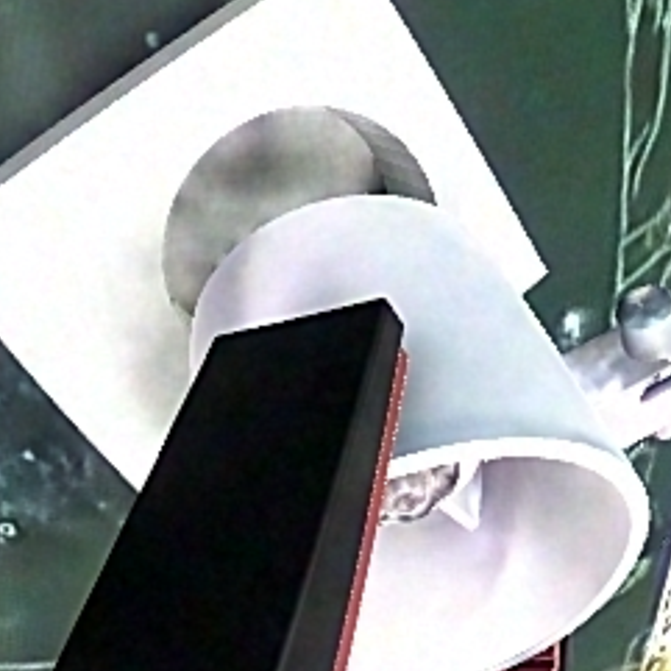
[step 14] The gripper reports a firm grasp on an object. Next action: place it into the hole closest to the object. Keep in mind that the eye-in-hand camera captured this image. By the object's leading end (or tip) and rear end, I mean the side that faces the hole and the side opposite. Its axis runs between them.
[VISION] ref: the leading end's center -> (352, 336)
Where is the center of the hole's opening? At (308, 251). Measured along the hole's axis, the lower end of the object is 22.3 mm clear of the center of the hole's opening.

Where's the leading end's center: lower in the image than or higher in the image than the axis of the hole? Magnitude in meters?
Lower, 0.0099 m

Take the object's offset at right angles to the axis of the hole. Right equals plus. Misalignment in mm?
1.1 mm

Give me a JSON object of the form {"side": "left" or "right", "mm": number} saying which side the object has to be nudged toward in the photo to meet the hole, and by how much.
{"side": "left", "mm": 1.1}

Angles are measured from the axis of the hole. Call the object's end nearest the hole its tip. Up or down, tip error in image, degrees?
Up 17°

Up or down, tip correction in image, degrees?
Down 17°

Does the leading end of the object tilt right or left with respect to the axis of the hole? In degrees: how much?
Right, 8 degrees

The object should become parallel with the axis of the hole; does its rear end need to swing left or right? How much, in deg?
Right, 8 degrees

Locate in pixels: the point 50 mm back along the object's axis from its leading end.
(425, 569)

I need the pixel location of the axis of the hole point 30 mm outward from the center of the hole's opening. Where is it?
(364, 295)

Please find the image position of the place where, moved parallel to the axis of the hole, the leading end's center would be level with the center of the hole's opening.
(313, 298)

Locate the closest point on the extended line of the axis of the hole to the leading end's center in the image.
(347, 282)
